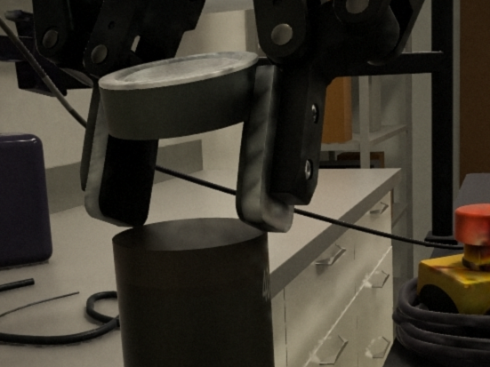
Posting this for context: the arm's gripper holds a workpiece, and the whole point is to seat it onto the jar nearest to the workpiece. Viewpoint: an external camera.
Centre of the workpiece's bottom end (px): (186, 117)
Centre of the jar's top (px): (190, 231)
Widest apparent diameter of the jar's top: 156 px
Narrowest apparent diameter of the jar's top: 30 px
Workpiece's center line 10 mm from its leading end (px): (180, 78)
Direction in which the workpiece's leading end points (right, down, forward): [0.15, 0.93, 0.34]
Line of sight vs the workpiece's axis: 78.3 deg
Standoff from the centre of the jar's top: 29.4 mm
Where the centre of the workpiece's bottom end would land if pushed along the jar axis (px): (193, 229)
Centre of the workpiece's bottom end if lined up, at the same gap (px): (182, 117)
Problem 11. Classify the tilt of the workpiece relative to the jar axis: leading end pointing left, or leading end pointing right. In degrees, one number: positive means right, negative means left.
6.2
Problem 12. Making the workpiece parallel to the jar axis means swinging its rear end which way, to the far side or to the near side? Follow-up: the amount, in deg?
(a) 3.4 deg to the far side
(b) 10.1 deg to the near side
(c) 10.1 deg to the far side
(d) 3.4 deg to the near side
c
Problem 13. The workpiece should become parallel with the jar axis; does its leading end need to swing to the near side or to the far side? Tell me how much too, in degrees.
Near side, 10.1 deg
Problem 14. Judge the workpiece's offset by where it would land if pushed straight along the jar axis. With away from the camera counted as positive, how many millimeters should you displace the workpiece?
-2.3 mm
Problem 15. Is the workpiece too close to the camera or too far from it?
Too far
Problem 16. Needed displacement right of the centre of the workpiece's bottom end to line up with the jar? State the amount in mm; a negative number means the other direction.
-1.0
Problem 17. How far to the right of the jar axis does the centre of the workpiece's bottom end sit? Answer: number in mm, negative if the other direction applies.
1.0
